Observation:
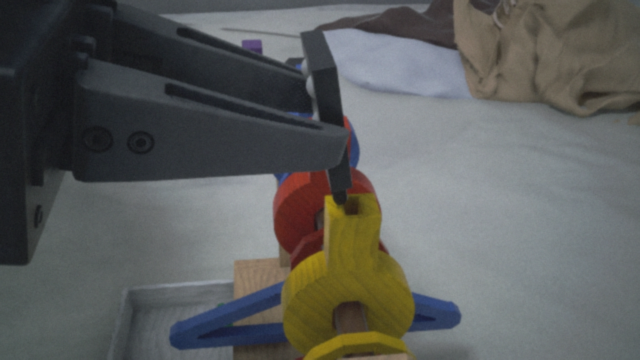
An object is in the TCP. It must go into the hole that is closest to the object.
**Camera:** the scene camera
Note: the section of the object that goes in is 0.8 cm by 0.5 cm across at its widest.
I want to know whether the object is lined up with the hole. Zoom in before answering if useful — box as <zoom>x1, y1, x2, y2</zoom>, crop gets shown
<zoom>300, 150, 400, 250</zoom>
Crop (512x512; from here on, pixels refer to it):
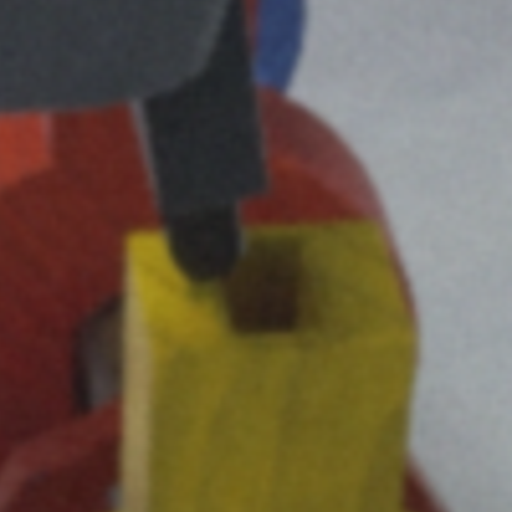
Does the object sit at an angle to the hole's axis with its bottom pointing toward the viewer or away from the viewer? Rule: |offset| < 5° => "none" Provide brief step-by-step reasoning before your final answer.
Bottom at [204, 256]
10 mm back along its center line: [186, 138]
If it were straight, that would be at [209, 134]
The difference has a component of 3.3 px toward the viewer
At about 8.25 px/mm, that's 3.3 / 8.25 = 0.4 mm
Its top leans asin(0.4 / 10) = 2° that way, so its bottom points away from the viewer
Answer: none
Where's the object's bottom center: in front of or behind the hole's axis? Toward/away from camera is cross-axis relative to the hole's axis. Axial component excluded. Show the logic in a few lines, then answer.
Bottom at [204, 256], hole at [269, 283]
Gap along the axis ≈ 1.2 mm
Pushed straight in, it lands at [203, 271]
Its miss has a component of 9.1 px away from the viewer
Scale that way ≈ 8.59 px/mm
Offset = 9.1 / 8.59 = 1.1 mm
Answer: behind
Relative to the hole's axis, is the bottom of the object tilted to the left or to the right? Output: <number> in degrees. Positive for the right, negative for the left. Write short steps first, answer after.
Bottom at [204, 256]
10 mm back along its center line: [186, 138]
If it were straight, that would be at [209, 134]
The difference has a component of 22.3 px to the left
At about 14.99 px/mm, that's 22.3 / 14.99 = 1.5 mm
Its top leans asin(1.5 / 10) = 9° that way, so its bottom points to the right
Answer: 9
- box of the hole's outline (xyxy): [207, 238, 333, 330]
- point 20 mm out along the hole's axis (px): [283, 34]
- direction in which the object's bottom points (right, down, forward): [0.14, 0.81, 0.58]
